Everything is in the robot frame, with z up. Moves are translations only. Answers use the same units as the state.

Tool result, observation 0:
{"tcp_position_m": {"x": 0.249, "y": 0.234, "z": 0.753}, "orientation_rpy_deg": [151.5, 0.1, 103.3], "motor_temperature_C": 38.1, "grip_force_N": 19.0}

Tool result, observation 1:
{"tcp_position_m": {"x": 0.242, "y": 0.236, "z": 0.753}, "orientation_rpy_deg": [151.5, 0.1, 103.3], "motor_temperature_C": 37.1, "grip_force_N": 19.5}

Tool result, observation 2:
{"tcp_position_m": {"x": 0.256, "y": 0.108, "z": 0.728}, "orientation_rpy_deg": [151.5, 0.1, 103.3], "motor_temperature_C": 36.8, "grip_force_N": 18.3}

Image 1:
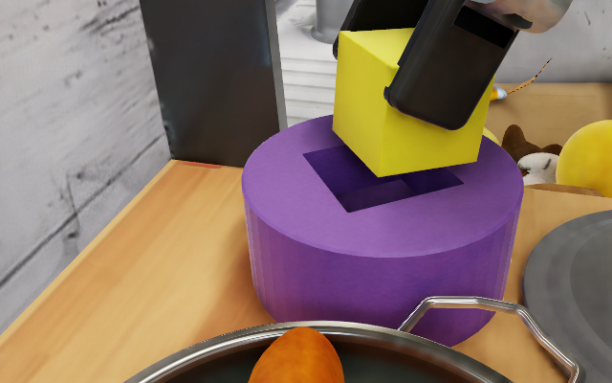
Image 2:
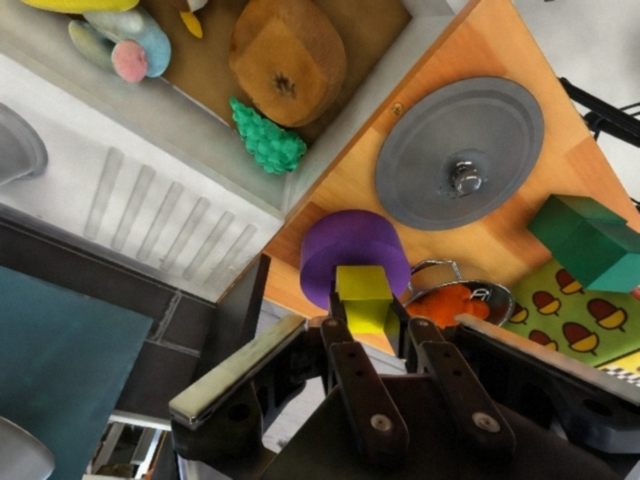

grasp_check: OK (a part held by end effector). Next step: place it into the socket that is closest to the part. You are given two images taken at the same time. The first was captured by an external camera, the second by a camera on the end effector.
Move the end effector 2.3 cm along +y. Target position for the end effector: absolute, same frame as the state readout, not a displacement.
{"x": 0.256, "y": 0.131, "z": 0.728}
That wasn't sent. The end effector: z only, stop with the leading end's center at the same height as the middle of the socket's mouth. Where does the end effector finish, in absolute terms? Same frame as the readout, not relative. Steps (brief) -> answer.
Now at {"x": 0.256, "y": 0.108, "z": 0.728}
Move by {"x": 0.000, "y": 0.000, "z": -0.006}
x: 0.256 + 0.000 = 0.256
y: 0.108 + 0.000 = 0.108
z: 0.728 - 0.006 = 0.722
Answer: {"x": 0.256, "y": 0.108, "z": 0.722}
